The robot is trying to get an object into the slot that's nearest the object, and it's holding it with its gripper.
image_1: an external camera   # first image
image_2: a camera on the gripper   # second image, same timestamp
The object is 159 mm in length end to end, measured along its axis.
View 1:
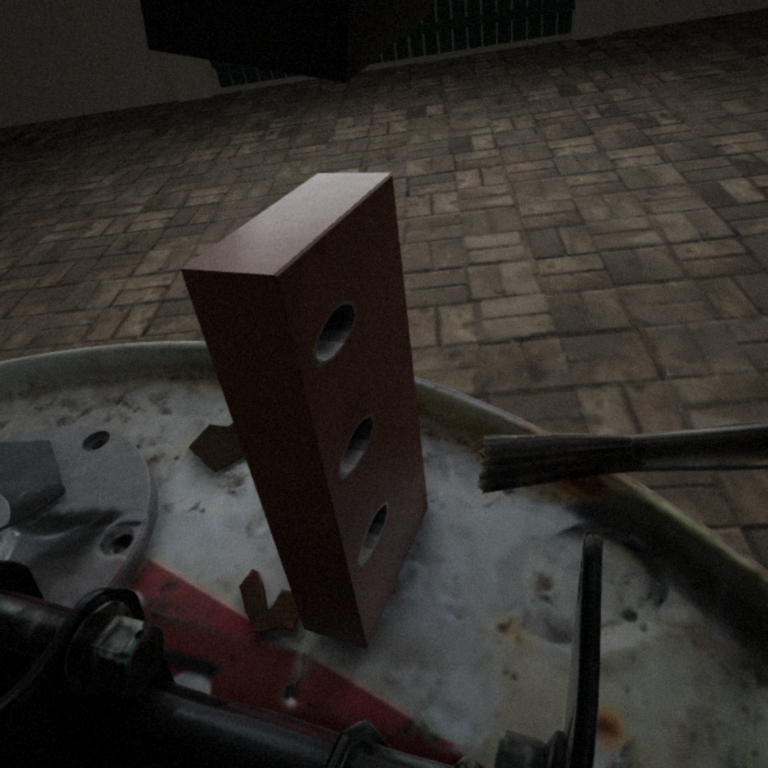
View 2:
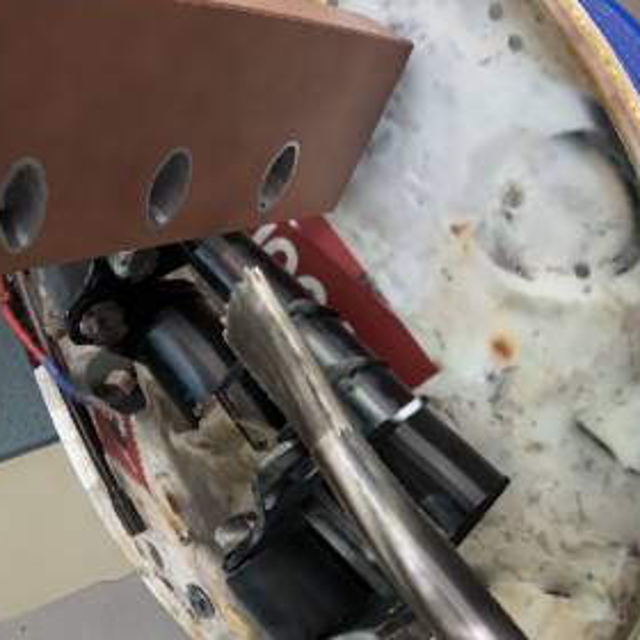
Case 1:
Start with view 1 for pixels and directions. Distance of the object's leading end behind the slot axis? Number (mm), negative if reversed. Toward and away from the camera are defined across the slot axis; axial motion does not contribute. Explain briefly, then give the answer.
View 1: leading end at (479, 463), slot at (357, 444)
View 2: leading end at (239, 301), slot at (168, 190)
Let g be the gap along the axis, d the offset away from view 1's camera, and s the offset downward in view 1
s ≈ -0.7 mm
In view 1 it looks 26.7 mm out along the axis: 0.92 g + 0.39 d = 26.7
In view 2 it looks -3.1 mm across the axis (right is positive): 1.0 d + 0.01 s = -3.1
Solving: g = 30.3 mm, d = -3.1 mm
So: -3.1

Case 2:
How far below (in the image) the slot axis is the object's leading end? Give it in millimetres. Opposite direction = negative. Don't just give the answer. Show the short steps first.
Leading end at (479, 463), slot at (357, 444)
Gap along the axis ≈ 30.2 mm
Pushed straight in, it lands at (353, 440)
Its miss has a component of 2.9 px toward the top of the picture
Scale that way ≈ 4.24 px/mm
Offset = 2.9 / 4.24 = 0.7 mm
So: -0.7

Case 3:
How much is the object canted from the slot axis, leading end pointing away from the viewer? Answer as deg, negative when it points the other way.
5

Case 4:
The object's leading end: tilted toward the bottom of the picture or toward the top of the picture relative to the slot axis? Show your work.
Leading end at (479, 463)
30 mm back along its center line: (629, 457)
If it were straight, that would be at (628, 489)
The difference has a component of 31.7 px toward the top of the picture
At about 5.11 px/mm, that's 31.7 / 5.11 = 6.2 mm
Its back end leans asin(6.2 / 30) = 12° that way, so its leading end points toward the bottom of the picture
So: down
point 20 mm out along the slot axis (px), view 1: (437, 458)
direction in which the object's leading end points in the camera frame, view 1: [-0.90, 0.10, 0.42]
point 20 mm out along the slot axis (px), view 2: (221, 253)
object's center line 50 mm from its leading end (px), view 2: (411, 554)
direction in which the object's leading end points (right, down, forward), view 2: [-0.45, -0.53, 0.71]
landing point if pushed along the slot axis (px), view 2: (155, 198)
